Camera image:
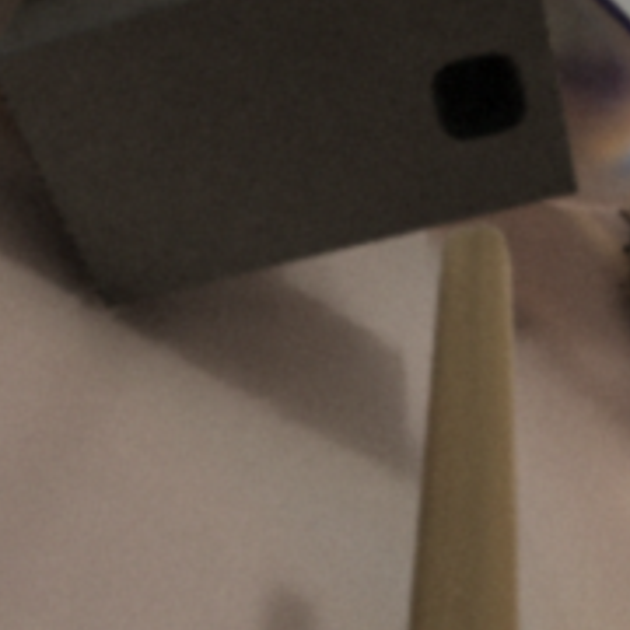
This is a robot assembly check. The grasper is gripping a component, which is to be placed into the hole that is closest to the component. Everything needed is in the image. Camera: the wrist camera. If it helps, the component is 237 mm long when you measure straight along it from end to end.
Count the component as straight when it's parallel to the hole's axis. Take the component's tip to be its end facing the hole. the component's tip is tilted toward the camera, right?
no
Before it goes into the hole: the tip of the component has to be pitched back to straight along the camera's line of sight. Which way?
Toward the lens
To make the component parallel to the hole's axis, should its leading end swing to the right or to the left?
left
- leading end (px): [476, 249]
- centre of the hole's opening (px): [479, 97]
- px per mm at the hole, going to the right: 7.7
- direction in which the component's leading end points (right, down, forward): [0.06, -0.50, 0.86]
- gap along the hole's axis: 32.1 mm
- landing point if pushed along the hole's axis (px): [444, 108]
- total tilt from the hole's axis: 12°
